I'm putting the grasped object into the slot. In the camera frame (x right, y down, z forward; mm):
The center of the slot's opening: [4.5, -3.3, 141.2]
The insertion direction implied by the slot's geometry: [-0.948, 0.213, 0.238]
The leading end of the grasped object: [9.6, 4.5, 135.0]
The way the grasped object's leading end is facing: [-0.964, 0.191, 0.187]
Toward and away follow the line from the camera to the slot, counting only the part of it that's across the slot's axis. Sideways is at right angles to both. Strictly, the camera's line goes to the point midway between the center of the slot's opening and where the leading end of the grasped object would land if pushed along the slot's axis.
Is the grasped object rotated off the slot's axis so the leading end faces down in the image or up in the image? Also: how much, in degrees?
1° up
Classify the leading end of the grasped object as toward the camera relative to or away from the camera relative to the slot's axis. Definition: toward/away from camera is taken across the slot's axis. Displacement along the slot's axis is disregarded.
Toward
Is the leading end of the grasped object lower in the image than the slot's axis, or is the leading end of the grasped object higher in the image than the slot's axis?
Lower
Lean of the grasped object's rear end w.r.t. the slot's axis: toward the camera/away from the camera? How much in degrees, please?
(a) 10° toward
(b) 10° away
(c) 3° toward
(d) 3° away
d
